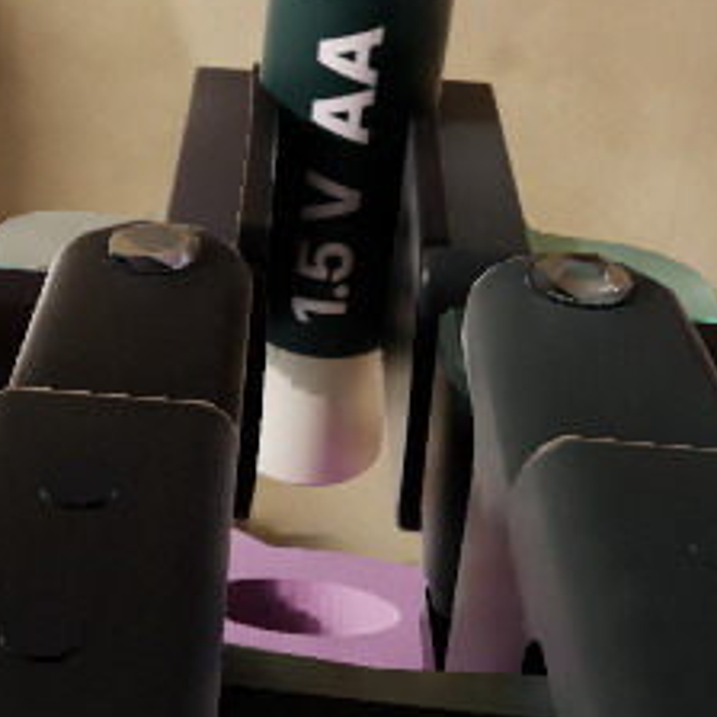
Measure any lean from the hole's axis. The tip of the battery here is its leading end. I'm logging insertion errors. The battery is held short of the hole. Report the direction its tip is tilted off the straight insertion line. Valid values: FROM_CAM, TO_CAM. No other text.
FROM_CAM
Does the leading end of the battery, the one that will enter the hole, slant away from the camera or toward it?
away
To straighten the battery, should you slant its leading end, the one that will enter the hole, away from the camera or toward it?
toward
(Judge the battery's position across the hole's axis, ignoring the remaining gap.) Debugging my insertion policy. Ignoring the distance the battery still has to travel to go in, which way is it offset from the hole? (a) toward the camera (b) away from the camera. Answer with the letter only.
a
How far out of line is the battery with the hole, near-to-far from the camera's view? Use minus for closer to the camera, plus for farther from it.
-5.1 mm
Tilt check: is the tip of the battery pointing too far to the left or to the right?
left
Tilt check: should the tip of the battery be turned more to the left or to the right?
right
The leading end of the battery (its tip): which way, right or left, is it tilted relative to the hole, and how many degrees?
Left, 3°
